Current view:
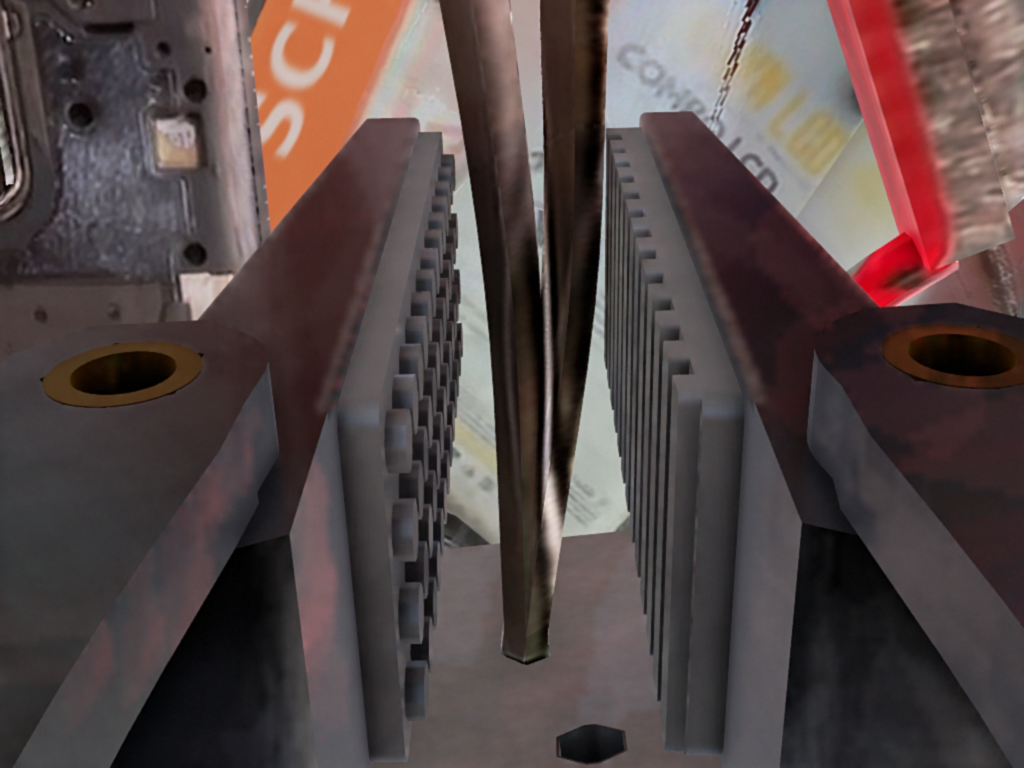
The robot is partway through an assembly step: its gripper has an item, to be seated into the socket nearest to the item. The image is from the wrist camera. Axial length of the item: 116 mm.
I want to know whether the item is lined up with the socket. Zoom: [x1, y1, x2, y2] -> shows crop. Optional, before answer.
[320, 288, 800, 768]
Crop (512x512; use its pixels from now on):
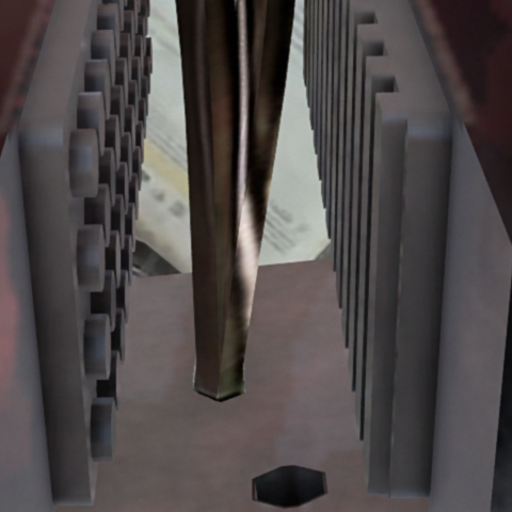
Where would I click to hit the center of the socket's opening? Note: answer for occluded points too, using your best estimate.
[289, 486]
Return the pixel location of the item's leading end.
[218, 385]
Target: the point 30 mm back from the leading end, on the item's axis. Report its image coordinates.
[224, 114]
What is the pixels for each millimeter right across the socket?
10.0
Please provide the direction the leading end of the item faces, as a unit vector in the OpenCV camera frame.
[-0.01, 0.89, 0.45]
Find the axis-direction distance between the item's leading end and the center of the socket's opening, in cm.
1.2 cm
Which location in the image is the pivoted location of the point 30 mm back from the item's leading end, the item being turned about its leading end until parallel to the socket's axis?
[181, 95]
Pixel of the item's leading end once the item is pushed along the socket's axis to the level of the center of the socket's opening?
[232, 488]
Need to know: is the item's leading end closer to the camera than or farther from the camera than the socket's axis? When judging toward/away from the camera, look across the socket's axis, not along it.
Farther
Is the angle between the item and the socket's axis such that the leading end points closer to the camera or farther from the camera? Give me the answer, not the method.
Farther
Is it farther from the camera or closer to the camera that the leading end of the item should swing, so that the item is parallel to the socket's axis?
Closer
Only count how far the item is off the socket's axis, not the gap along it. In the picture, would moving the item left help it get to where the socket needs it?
No
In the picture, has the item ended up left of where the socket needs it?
Yes
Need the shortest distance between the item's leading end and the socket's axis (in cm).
0.6 cm
